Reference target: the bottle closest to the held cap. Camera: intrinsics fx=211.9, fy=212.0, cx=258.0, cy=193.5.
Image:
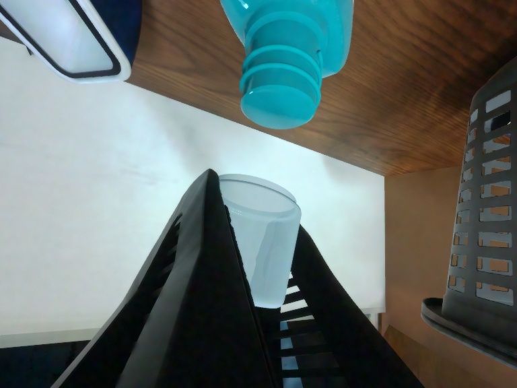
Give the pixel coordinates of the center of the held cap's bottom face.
(253, 195)
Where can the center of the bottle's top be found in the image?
(277, 112)
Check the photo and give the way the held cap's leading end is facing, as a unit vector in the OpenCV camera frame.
[0.23, -0.90, 0.38]
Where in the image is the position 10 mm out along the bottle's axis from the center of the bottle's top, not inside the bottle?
(273, 139)
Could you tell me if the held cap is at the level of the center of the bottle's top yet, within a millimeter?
no
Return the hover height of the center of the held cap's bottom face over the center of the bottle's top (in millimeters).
29.7 mm
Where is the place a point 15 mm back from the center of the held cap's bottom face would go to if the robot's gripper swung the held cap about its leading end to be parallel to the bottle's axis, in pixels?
(248, 239)
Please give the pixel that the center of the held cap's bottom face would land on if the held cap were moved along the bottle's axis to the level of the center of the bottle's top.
(263, 118)
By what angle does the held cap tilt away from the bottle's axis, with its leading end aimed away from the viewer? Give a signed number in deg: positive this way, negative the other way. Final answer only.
12
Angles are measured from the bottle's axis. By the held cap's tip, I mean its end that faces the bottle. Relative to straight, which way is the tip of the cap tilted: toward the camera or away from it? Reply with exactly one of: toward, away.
away
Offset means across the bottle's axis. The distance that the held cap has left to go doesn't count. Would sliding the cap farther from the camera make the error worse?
Yes
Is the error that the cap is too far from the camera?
Yes
